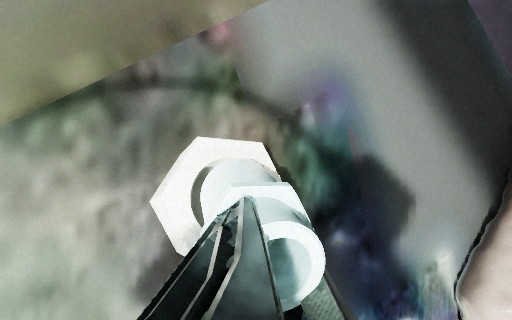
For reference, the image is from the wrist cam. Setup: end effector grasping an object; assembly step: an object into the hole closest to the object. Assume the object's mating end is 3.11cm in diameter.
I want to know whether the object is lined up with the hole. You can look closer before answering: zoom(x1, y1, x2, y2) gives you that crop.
zoom(150, 50, 390, 290)
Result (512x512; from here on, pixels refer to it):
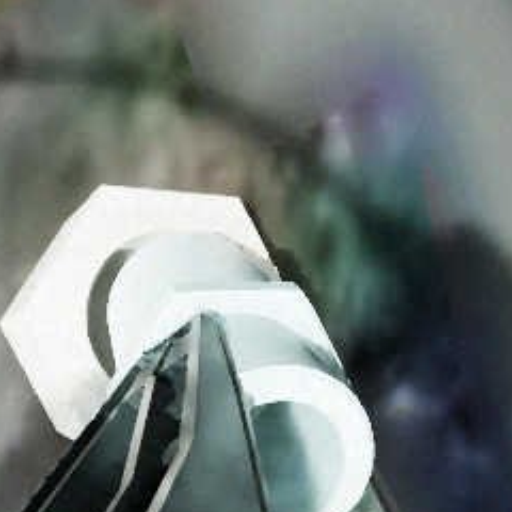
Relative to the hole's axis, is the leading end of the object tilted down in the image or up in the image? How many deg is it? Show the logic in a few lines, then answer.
Leading end at (187, 309)
50 mm back along its center line: (251, 426)
If it were straight, that would be at (310, 285)
The difference has a component of 127.9 px down in the image
At about 7.69 px/mm, that's 127.9 / 7.69 = 16.6 mm
Its back end leans asin(16.6 / 50) = 19° that way, so its leading end points up in the image
Answer: Up, 19°
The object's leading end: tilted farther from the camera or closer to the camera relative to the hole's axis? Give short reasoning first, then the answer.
Leading end at (187, 309)
50 mm back along its center line: (251, 426)
If it were straight, that would be at (310, 285)
The difference has a component of 71.1 px closer to the camera
At about 6.83 px/mm, that's 71.1 / 6.83 = 10.4 mm
Its back end leans asin(10.4 / 50) = 12° that way, so its leading end points farther from the camera
Answer: Farther
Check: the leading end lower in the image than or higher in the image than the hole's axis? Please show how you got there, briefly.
Leading end at (187, 309), hole at (172, 315)
Gap along the axis ≈ 8.7 mm
Pushed straight in, it lands at (173, 311)
Its miss has a component of 3.3 px up in the image
Scale that way ≈ 4.84 px/mm
Offset = 3.3 / 4.84 = 0.7 mm
Answer: Higher
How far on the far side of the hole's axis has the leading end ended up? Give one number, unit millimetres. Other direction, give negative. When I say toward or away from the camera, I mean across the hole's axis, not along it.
0.5
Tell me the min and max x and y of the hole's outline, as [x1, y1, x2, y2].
[85, 229, 251, 404]
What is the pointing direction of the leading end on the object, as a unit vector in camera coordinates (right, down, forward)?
[-0.22, -0.21, 0.95]
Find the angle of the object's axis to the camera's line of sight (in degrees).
20°
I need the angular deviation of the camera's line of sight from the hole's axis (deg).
18°
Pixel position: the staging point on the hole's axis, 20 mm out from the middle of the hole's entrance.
(206, 309)
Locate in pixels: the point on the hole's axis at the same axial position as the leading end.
(185, 313)
